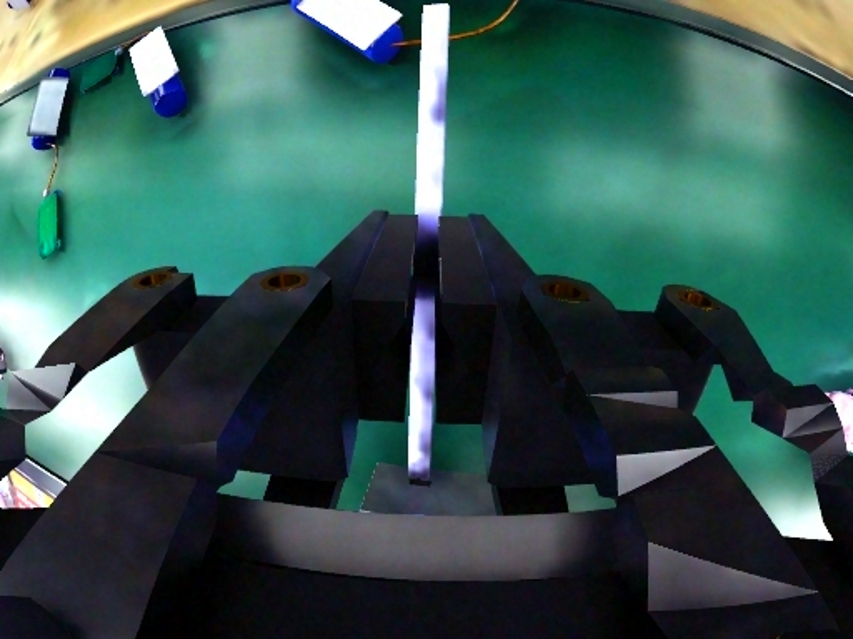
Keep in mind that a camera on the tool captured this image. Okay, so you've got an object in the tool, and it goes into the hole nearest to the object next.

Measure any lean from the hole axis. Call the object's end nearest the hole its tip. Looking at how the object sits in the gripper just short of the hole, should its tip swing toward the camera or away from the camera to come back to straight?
Its tip should swing 4.3° away from the camera.
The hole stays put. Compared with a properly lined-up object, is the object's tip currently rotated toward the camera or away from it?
The tip is rotated 4.3° toward the camera.
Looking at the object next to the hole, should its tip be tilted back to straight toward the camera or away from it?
Its tip should be tilted back away from the camera.
